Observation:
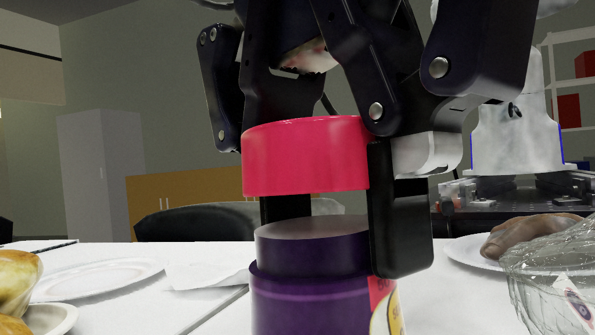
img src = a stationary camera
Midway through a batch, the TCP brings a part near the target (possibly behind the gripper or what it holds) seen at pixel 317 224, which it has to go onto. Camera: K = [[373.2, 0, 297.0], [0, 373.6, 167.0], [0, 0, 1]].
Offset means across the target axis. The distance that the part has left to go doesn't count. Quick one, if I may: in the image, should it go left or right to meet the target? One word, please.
left

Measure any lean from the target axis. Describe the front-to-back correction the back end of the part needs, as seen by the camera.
Leaning toward the camera

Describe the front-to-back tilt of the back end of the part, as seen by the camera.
Leaning away from the camera

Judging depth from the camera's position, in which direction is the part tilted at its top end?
Away from the camera's position
